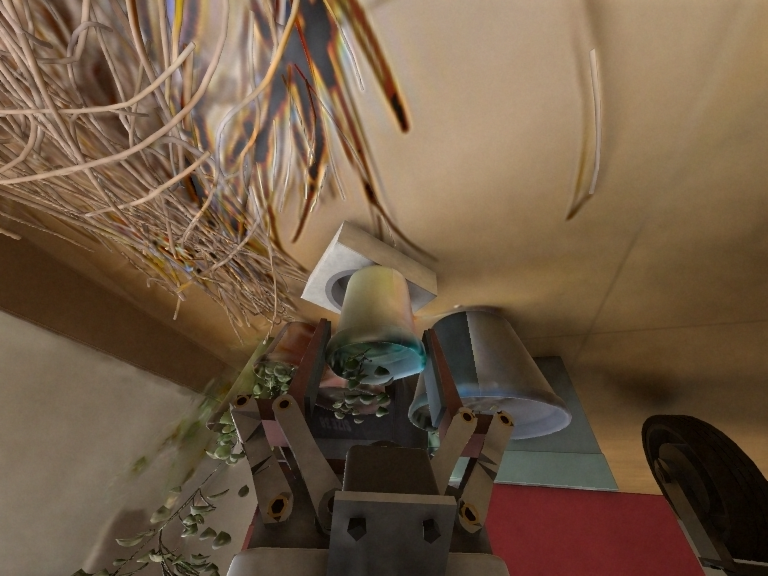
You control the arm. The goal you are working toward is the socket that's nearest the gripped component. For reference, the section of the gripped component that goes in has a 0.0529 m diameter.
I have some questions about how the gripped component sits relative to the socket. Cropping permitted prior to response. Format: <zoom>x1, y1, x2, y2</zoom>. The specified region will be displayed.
<zoom>260, 140, 520, 400</zoom>
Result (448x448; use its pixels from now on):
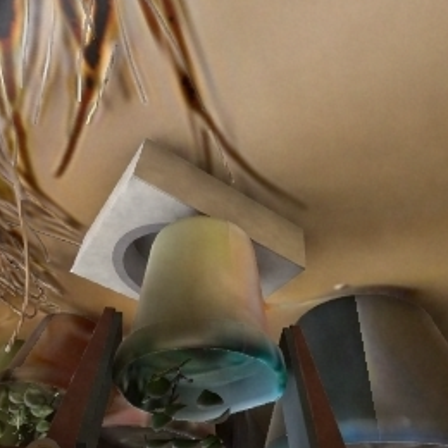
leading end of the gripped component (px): x=203, y=249
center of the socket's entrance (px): x=175, y=269
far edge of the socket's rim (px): x=170, y=299
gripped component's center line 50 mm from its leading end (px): x=200, y=337
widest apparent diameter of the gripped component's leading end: 97 px
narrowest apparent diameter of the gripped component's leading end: 66 px
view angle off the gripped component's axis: 47 degrees
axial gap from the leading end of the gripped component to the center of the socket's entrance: 3.9 mm
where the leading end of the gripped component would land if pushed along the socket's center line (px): x=203, y=244
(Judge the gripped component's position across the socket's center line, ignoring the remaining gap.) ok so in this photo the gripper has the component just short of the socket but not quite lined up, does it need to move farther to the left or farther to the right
farther to the left
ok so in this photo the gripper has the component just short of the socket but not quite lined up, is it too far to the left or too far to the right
too far to the right
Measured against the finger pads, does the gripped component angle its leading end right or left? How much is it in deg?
left, 1 degree
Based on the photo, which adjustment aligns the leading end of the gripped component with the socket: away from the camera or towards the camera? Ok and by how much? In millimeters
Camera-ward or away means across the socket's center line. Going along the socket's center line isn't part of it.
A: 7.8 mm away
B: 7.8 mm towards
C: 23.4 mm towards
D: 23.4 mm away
D
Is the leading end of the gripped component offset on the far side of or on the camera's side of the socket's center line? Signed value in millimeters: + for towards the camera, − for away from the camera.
23.4
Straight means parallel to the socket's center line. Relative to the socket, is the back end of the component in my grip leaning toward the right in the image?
Yes
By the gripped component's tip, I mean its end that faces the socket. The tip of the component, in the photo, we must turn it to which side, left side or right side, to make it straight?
right
